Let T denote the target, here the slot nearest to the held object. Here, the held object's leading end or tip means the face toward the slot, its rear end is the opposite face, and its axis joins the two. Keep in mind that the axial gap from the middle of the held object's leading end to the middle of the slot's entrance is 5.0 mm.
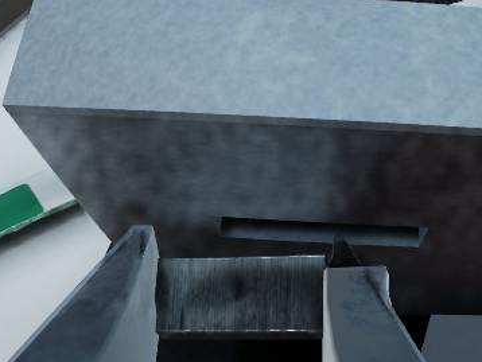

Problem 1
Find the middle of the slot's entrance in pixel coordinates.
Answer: (319, 232)
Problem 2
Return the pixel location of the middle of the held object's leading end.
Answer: (237, 261)
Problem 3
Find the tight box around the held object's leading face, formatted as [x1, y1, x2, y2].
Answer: [147, 252, 330, 268]
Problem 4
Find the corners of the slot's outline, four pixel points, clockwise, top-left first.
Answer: (212, 215), (429, 227), (418, 247), (219, 236)
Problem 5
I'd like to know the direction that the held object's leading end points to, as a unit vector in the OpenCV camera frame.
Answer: [0.01, -0.89, 0.45]
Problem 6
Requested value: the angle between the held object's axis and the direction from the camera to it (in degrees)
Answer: 73
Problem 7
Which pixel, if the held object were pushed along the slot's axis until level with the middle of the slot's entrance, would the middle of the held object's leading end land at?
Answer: (240, 232)
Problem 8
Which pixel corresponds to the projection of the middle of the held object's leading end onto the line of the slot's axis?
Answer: (318, 262)
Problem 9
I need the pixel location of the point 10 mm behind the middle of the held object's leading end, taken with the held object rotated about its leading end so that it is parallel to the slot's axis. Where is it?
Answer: (232, 320)
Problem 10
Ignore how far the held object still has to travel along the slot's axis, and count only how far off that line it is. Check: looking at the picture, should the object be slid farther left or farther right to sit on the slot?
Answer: Farther right
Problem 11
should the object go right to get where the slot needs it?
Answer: yes
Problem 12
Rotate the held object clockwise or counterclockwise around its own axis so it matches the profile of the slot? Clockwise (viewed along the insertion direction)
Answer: clockwise
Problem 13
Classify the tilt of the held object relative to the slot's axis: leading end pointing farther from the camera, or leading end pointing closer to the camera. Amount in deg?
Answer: 1 degree farther
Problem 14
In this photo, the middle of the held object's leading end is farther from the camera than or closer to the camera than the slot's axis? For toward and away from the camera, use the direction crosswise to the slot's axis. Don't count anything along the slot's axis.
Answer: farther
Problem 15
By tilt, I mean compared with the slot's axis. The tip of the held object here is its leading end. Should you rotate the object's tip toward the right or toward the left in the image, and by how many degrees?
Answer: Toward the right, 2°
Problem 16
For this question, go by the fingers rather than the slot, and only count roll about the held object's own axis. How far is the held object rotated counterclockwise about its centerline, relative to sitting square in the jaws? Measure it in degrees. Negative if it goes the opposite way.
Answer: 10
